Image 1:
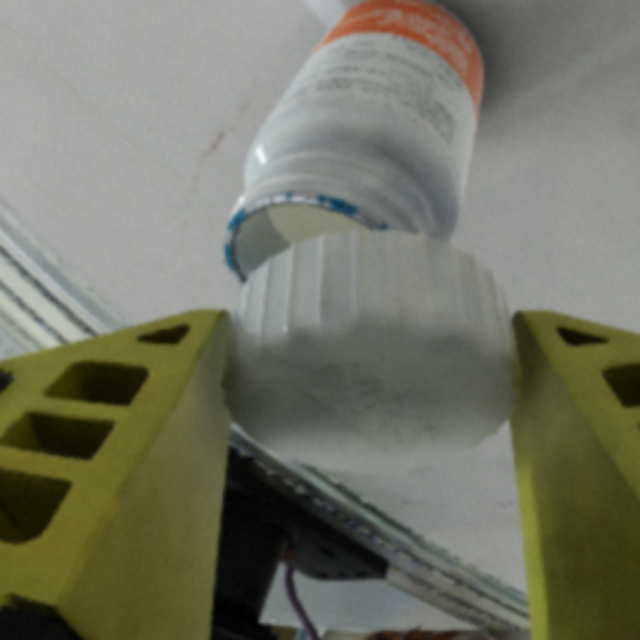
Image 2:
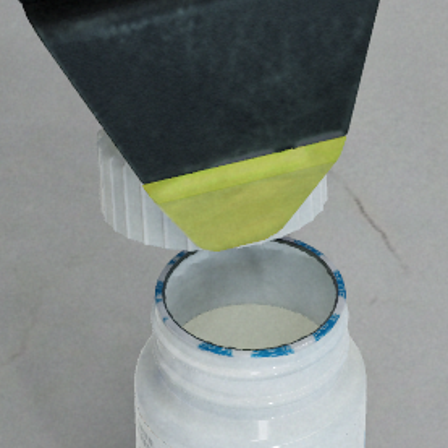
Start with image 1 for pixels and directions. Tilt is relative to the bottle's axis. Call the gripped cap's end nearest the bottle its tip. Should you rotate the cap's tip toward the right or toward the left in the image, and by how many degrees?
Toward the right, 14°
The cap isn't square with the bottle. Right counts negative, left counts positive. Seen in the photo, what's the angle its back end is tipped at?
-14°
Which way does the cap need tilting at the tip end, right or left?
Right
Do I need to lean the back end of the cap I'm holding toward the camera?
No.
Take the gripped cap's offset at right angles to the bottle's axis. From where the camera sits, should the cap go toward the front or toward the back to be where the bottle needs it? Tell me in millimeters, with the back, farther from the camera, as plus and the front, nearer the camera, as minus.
+6.9 mm
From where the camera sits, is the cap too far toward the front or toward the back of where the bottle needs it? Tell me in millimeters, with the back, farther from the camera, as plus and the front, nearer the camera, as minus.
-6.9 mm
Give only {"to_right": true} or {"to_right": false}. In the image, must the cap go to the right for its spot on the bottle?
{"to_right": false}
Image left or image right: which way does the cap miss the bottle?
Image right
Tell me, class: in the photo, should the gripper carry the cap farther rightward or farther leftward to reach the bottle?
It should carry it farther leftward.
